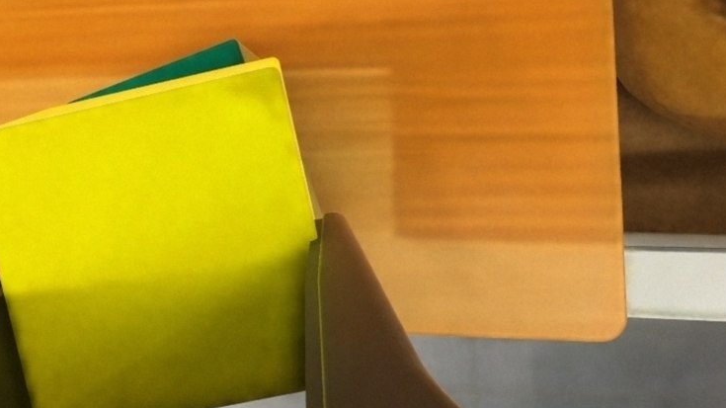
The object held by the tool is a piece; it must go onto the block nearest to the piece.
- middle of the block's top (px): (175, 160)
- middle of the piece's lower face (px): (187, 199)
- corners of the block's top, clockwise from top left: (62, 100), (236, 35), (299, 224), (114, 284)
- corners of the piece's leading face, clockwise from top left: (44, 109), (277, 55), (331, 291), (99, 338)
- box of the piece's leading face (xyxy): [44, 55, 331, 338]
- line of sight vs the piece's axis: 12°
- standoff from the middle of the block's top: 21.7 mm
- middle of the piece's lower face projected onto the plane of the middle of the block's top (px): (228, 200)

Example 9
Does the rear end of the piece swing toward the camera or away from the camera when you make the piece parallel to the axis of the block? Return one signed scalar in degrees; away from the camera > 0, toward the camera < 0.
11

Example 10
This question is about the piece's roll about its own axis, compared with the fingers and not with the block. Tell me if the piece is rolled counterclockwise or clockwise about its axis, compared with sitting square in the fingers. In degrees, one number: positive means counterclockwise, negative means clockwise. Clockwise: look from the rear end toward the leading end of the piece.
1

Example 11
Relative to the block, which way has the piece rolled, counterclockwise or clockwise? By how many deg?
7° clockwise

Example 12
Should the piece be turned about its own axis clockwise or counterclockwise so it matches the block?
counterclockwise

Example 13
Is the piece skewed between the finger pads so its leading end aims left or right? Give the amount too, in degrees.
5° left

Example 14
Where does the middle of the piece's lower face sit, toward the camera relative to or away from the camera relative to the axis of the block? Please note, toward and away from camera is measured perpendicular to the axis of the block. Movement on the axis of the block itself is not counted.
toward

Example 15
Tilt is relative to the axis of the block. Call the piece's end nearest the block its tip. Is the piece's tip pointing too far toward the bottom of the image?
No

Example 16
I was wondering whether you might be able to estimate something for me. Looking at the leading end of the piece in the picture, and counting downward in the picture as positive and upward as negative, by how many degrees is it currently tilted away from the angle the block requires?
-10°
